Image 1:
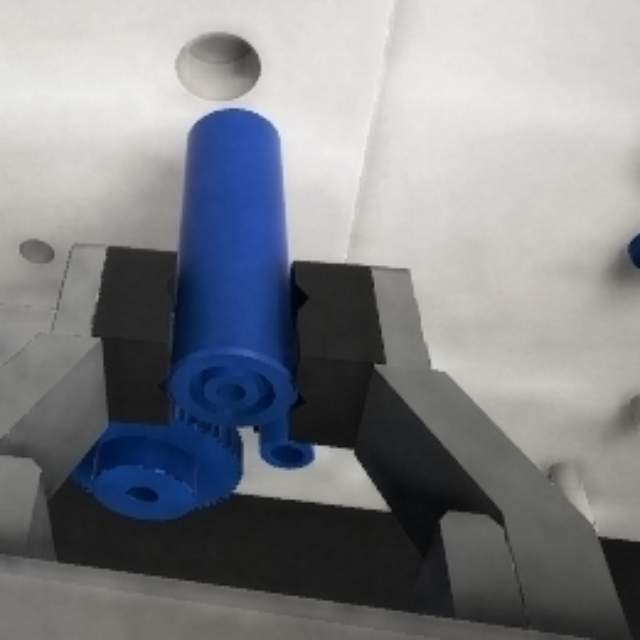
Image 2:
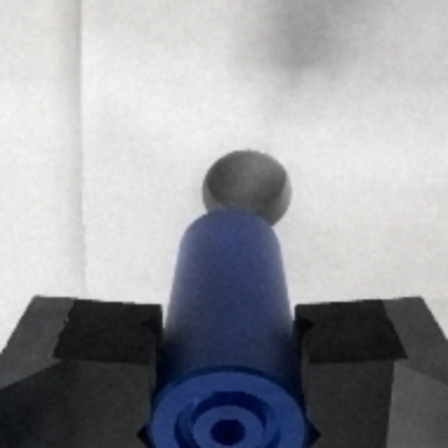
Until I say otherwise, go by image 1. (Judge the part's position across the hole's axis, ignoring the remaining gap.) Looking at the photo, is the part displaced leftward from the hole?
No
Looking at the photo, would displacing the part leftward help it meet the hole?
Yes
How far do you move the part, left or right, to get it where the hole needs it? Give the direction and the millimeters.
3 mm left
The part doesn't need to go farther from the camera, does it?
Yes, it does.
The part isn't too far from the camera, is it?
No, it isn't.
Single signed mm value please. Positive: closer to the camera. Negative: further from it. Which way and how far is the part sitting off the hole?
3
